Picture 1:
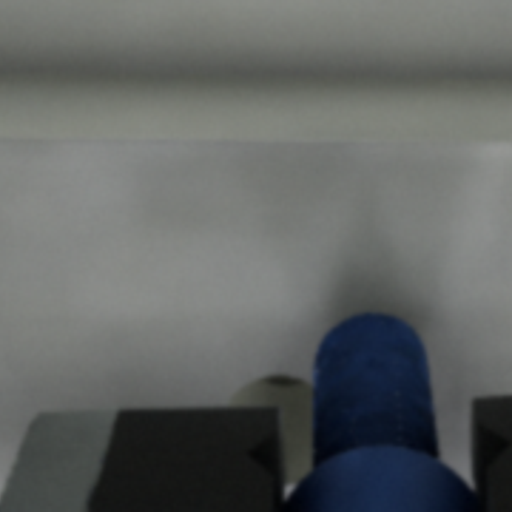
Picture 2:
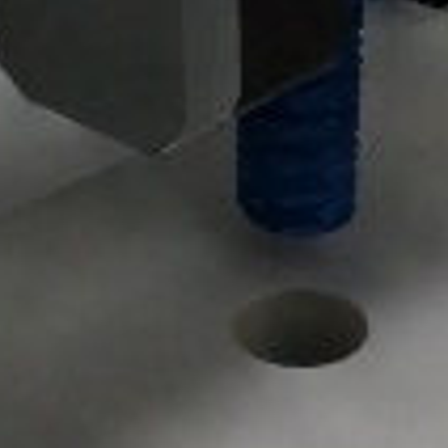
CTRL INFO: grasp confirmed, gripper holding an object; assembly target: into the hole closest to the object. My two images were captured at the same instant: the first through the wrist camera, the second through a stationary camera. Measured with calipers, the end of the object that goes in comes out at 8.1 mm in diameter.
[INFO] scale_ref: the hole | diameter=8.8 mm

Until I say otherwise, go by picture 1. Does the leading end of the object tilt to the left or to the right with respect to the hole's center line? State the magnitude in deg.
1° left
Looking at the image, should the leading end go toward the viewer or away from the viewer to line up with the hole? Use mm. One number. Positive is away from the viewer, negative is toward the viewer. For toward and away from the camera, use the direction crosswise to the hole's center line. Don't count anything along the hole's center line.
7.6
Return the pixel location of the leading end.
x=370, y=361
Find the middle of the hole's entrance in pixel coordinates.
x=279, y=432
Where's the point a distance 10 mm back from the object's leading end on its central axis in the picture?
x=375, y=442
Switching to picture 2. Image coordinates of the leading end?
x=296, y=204
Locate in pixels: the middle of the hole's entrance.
x=299, y=325
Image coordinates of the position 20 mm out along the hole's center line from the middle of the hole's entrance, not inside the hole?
x=306, y=62
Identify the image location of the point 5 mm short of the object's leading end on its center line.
x=297, y=141
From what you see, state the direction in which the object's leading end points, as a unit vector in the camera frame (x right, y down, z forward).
[-0.06, 0.79, 0.61]
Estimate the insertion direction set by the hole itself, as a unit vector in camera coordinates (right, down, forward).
[-0.07, 0.78, 0.62]
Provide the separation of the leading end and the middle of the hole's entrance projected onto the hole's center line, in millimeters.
2.9
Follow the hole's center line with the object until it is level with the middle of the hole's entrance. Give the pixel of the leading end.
x=295, y=240
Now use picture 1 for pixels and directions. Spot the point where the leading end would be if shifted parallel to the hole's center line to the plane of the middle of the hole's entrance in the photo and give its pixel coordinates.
x=369, y=340
